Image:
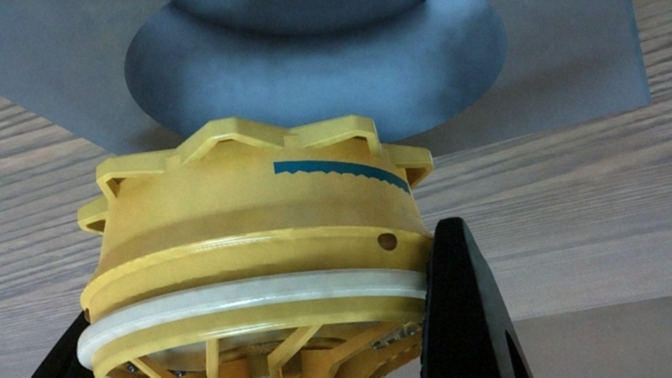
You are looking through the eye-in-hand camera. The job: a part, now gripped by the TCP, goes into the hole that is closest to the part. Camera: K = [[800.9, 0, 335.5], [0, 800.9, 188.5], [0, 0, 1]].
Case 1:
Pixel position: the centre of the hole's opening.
(318, 77)

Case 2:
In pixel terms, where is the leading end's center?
(258, 190)

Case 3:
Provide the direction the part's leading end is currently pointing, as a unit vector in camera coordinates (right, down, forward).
[-0.15, -0.93, 0.35]

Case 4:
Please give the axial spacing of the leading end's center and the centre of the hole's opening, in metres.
0.012 m

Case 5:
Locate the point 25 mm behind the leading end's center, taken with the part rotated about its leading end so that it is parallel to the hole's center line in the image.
(267, 362)

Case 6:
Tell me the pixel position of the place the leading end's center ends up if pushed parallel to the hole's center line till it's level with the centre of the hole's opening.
(254, 114)

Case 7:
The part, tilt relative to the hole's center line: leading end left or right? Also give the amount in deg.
left, 3.9°

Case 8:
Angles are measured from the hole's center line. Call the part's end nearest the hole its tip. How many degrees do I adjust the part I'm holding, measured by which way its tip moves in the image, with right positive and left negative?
3.9°

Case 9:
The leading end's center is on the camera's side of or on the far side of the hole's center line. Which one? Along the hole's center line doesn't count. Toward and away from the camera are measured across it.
far side

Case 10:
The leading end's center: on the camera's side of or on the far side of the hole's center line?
far side

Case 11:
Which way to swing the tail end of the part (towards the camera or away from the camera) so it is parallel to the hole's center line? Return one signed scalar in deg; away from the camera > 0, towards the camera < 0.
-0.7
